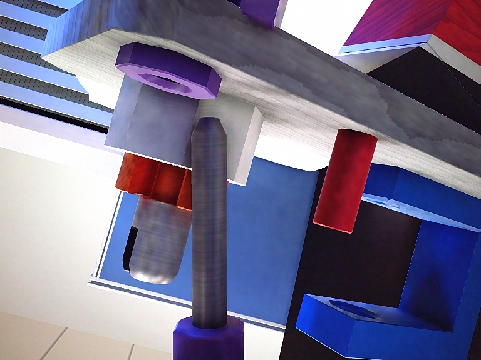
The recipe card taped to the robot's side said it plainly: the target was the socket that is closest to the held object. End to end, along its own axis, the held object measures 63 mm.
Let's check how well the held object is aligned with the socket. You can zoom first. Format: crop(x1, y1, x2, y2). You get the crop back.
crop(110, 60, 340, 290)
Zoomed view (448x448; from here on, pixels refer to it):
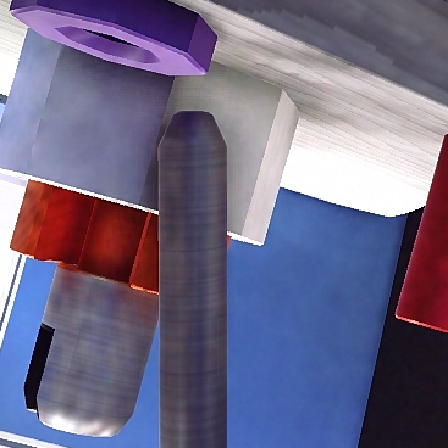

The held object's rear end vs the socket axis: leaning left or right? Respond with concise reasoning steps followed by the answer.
Leading end at (192, 112)
30 mm back along its center line: (193, 404)
If it were straight, that would be at (111, 398)
The difference has a component of 81.9 px right
At about 9.83 px/mm, that's 81.9 / 9.83 = 8.3 mm
Its rear end leans asin(8.3 / 30) = 16° that way, so its leading end points left
Final answer: Right

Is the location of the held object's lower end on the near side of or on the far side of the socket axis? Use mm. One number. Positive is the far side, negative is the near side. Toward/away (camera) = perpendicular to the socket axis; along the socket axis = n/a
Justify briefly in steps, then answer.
Leading end at (192, 112), socket at (109, 45)
Gap along the axis ≈ 3.3 mm
Pushed straight in, it lands at (201, 81)
Its miss has a component of 7.1 px to the far side
Scale that way ≈ 1.67 px/mm
Offset = 7.1 / 1.67 = 4.3 mm
Final answer: +4.3

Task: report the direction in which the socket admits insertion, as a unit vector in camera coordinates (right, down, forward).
[0.27, -0.96, 0.03]

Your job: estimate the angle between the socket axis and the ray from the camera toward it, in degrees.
80

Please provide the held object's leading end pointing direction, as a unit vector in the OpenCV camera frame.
[0.00, -1.00, -0.06]
